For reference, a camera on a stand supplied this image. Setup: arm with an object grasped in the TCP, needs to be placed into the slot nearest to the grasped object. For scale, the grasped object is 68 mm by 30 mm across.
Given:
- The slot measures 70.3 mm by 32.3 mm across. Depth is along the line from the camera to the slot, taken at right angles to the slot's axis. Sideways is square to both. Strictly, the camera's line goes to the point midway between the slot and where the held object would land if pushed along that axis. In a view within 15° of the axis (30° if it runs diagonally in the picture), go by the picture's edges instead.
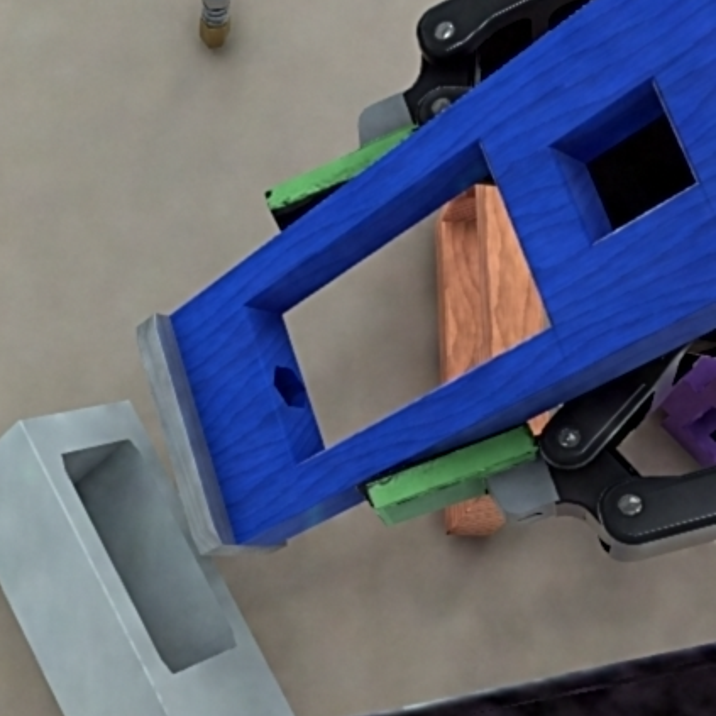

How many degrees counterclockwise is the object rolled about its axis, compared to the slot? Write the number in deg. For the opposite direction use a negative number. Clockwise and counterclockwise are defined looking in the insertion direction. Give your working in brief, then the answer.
Across its leading end, its midline runs from (169, 333) to (234, 556)
Matched to the slot, that would run from (151, 332) to (251, 553)
So it's rolled about 13° clockwise
Answer: -13
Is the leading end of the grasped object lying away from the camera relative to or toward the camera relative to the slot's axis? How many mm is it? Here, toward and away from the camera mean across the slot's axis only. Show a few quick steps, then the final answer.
Leading end at (200, 441), slot at (150, 551)
Gap along the axis ≈ 29.6 mm
Pushed straight in, it lands at (136, 491)
Its miss has a component of 24.4 px away from the camera
Scale that way ≈ 2.27 px/mm
Offset = 24.4 / 2.27 = 10.7 mm
Answer: Away, 10.7 mm
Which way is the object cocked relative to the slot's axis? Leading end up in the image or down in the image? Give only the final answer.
Up
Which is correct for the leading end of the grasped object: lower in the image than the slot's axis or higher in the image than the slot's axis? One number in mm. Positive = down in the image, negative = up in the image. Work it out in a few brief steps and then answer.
Leading end at (200, 441), slot at (150, 551)
Gap along the axis ≈ 29.6 mm
Pushed straight in, it lands at (136, 491)
Its miss has a component of 56.4 px up in the image
Scale that way ≈ 3.42 px/mm
Offset = 56.4 / 3.42 = 16.5 mm
Answer: -16.5
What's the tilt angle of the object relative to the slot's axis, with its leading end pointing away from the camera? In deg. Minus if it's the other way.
-1
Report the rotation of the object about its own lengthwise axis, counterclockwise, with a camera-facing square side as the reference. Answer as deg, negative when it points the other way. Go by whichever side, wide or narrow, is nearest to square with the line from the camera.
-24
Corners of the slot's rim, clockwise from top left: (57, 454), (132, 437), (240, 644), (169, 676)
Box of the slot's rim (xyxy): [57, 437, 240, 676]
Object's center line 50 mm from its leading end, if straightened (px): (331, 341)
